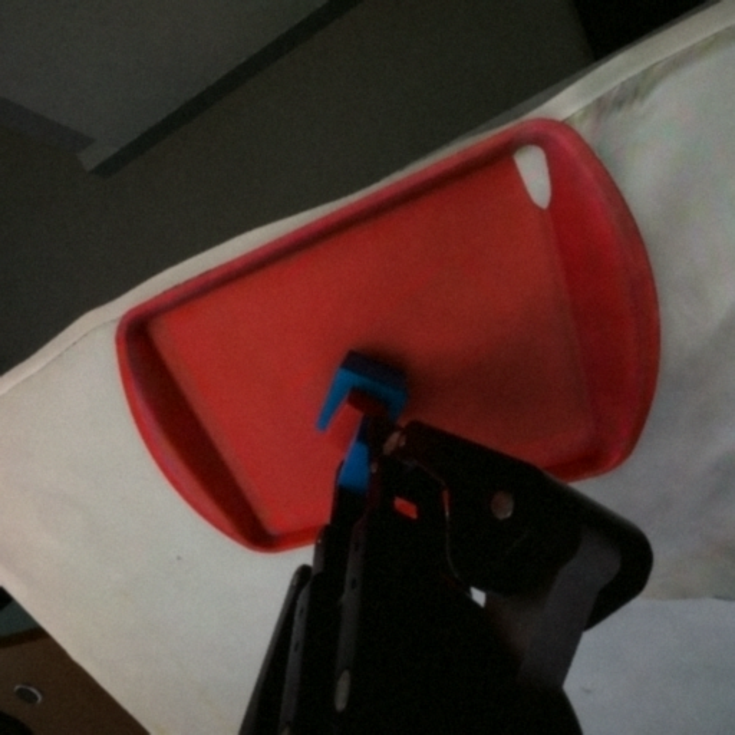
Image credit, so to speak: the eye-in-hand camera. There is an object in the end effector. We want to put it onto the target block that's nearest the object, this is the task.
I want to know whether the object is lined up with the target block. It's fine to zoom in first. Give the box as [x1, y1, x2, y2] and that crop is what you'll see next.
[240, 340, 450, 550]
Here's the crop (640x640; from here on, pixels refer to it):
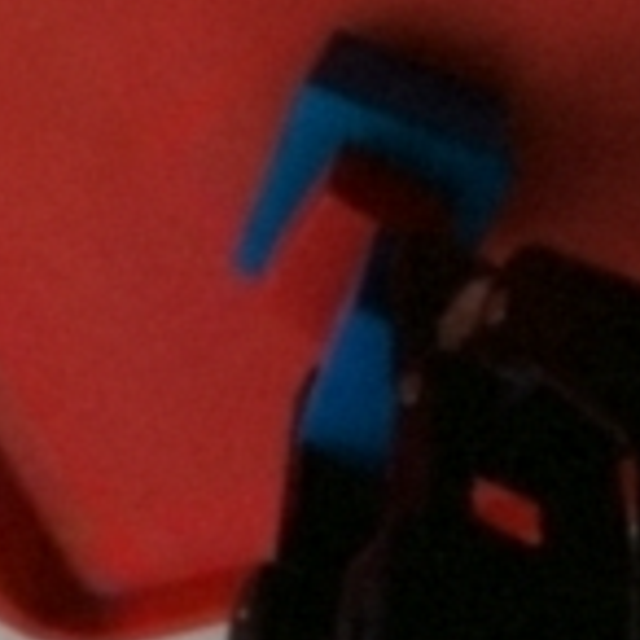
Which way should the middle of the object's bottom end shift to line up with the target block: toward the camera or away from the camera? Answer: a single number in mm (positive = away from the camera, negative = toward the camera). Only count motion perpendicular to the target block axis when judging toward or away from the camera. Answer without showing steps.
-1.5
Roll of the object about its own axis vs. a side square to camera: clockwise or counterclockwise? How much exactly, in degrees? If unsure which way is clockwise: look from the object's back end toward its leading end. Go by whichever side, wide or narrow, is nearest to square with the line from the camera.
Clockwise, 15°
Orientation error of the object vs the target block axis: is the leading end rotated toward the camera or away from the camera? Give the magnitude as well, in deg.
0°
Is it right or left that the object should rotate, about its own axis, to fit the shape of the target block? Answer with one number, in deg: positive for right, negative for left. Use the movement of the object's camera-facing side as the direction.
+11
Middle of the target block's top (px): [351, 286]
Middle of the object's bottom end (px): [422, 315]
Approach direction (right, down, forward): [0.09, -0.30, 0.95]
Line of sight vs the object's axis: 32°
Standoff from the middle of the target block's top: 3.0 mm
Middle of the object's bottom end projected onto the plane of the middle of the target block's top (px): [423, 307]
